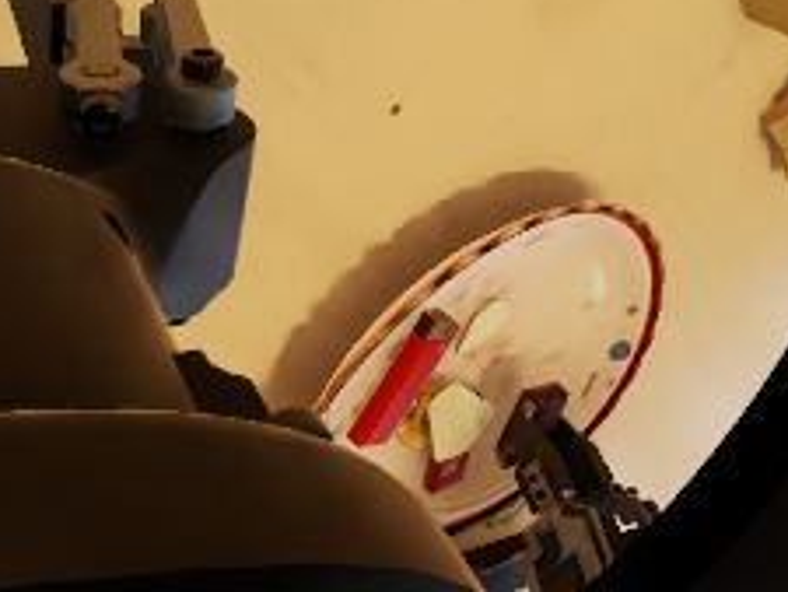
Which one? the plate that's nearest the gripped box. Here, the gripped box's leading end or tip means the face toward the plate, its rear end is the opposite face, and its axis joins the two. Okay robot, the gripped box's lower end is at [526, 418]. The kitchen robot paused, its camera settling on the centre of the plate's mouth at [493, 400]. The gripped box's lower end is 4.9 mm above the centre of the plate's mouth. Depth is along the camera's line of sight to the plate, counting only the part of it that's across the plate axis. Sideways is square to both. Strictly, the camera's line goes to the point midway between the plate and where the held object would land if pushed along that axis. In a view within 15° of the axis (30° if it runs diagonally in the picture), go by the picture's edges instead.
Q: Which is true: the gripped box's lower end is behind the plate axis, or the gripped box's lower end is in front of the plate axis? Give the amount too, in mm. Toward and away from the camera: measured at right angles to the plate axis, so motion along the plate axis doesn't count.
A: Can't tell exactly from this view: probably between 24.0 mm behind and 40.0 mm behind. A closer look or another angle would help.

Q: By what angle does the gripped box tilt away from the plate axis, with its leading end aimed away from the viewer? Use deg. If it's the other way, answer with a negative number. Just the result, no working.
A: 0

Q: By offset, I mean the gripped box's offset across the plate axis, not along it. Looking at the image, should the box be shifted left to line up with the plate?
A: Yes
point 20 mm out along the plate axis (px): [513, 422]
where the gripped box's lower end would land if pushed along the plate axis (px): [521, 412]
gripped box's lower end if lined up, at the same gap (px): [498, 405]
